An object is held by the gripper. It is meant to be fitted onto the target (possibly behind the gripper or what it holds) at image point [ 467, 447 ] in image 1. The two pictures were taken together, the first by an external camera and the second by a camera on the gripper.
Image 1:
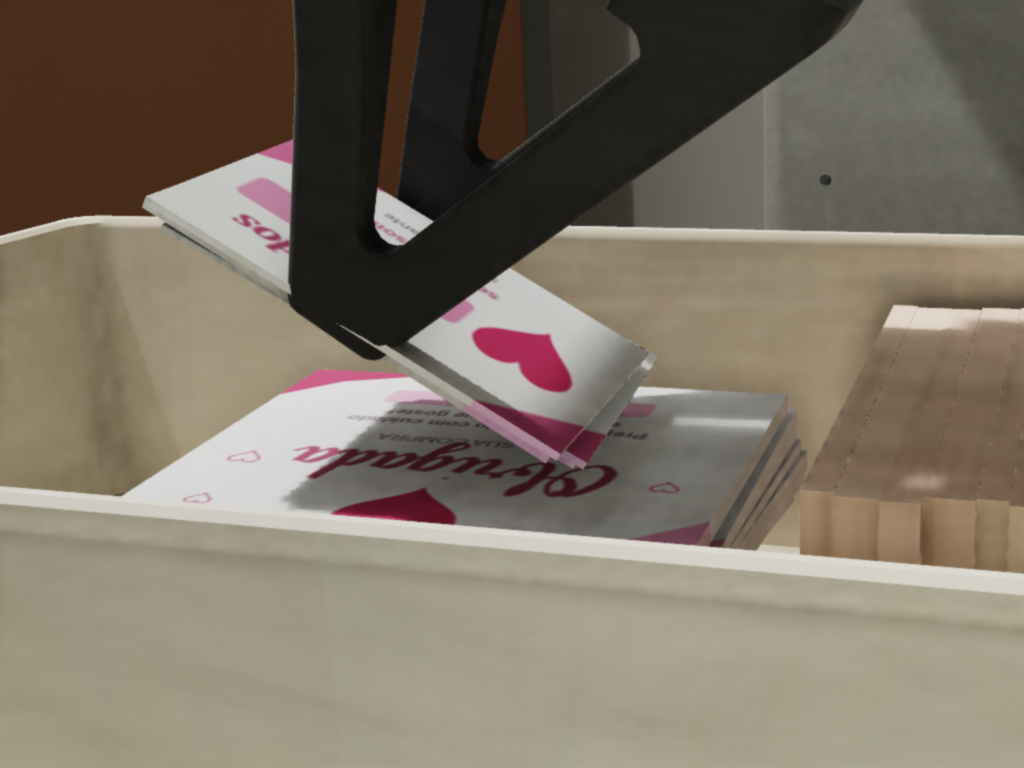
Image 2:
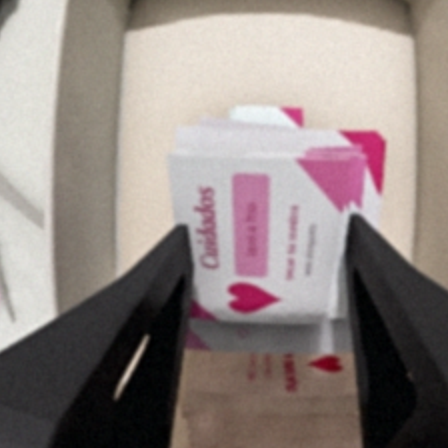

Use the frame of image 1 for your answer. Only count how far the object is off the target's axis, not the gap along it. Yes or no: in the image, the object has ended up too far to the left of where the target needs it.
Yes
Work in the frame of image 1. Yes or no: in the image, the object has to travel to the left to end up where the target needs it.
No
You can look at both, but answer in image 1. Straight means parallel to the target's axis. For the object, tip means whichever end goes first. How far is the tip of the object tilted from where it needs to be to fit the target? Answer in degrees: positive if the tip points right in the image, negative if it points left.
-27°
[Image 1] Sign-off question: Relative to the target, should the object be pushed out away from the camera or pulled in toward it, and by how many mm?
In toward the camera, 3 mm
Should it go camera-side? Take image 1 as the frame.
Yes.
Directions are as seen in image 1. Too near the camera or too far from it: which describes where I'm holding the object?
Too far from it.
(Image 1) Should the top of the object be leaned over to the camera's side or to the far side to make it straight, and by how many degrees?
To the far side, 13 degrees.
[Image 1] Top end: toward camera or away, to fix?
away
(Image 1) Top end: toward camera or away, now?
toward
